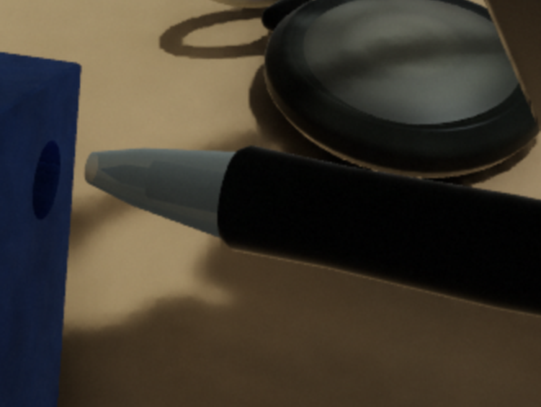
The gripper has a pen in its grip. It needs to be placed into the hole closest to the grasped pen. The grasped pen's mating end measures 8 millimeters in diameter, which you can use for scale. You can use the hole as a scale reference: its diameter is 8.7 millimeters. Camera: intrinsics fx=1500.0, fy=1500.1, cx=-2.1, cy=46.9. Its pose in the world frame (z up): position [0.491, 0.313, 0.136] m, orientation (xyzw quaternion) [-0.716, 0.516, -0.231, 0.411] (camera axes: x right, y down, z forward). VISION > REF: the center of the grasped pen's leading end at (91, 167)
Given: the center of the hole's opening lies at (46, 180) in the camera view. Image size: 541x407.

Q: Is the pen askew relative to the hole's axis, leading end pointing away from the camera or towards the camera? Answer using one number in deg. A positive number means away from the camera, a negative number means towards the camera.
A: 7
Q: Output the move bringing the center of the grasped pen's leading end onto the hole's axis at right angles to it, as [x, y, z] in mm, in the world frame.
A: [-7.1, 0.0, 3.2]
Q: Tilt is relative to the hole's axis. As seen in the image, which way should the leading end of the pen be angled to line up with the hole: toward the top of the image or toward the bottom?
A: bottom
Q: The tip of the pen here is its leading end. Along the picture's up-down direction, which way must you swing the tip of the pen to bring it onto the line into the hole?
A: Downward
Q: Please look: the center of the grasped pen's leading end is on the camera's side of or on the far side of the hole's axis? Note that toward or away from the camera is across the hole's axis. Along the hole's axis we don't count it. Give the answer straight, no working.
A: far side
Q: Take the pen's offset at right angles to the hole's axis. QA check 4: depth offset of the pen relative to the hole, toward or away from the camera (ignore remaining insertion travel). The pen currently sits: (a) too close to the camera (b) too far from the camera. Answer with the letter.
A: b
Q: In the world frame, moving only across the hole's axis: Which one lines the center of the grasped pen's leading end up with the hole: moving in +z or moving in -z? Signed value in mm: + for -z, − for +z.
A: -3.2
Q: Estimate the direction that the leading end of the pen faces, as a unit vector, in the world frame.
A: [0.11, 0.99, -0.06]
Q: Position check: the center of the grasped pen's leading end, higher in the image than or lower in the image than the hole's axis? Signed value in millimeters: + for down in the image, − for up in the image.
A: -2.2
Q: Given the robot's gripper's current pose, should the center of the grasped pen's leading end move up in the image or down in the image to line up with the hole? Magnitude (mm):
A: down, 2.2 mm
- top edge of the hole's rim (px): (53, 140)
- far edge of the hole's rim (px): (58, 181)
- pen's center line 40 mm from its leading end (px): (452, 239)
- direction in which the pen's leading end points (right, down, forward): [-0.87, -0.14, 0.47]
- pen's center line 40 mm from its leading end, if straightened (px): (460, 229)
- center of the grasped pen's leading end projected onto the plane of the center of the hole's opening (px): (70, 163)
